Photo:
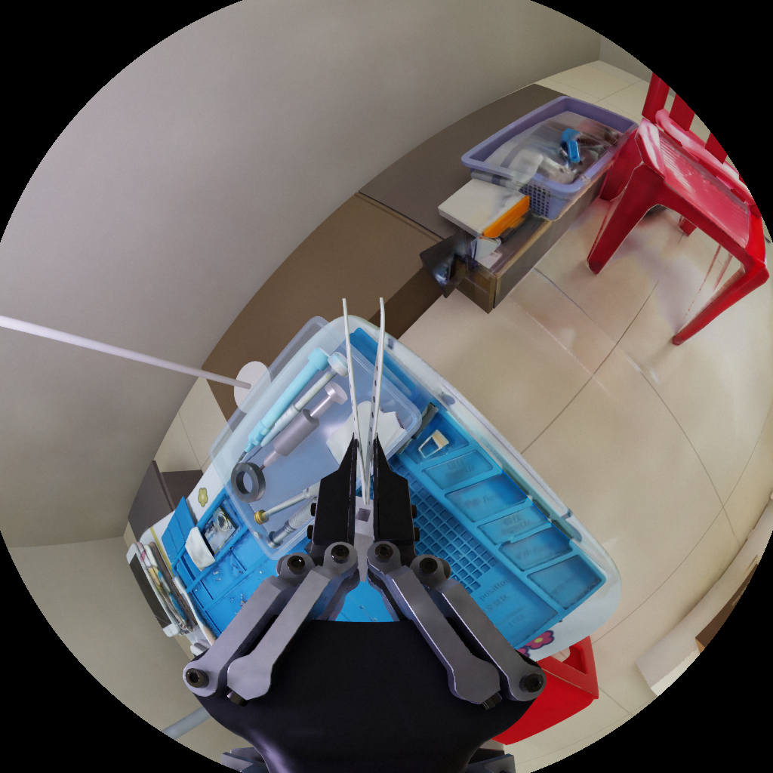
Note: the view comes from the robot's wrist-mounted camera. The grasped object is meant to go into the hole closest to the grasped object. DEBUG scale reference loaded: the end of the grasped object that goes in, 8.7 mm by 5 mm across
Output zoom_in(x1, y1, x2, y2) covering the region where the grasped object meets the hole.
zoom_in(310, 440, 410, 540)
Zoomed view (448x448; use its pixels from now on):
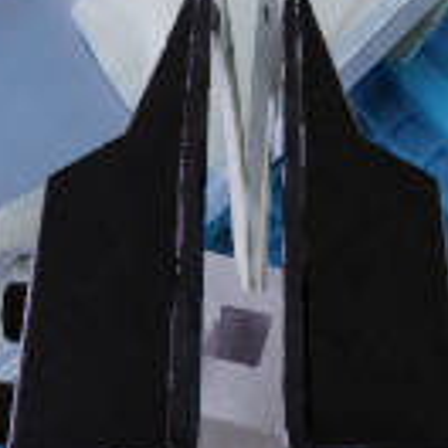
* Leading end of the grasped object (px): [250, 270]
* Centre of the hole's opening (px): [239, 335]
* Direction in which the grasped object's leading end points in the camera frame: [-0.04, 0.90, 0.44]
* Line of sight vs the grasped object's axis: 41 degrees
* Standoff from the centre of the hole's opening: 11.6 mm
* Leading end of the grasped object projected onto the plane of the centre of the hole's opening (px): [240, 334]
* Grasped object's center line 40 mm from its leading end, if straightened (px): [290, 0]
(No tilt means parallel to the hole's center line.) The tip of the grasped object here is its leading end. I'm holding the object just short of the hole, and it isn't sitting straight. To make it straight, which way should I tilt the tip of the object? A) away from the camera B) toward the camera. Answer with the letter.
B
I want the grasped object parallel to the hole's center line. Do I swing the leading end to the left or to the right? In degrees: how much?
Left, 6 degrees
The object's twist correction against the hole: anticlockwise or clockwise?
The twist correction is clockwise.
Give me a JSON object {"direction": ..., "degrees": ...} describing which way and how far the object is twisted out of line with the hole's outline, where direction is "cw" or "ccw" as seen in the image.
{"direction": "ccw", "degrees": 24}
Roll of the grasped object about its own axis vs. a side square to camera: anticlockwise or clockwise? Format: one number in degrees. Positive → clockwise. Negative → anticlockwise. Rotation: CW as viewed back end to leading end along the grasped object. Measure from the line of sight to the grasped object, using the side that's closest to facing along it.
-10
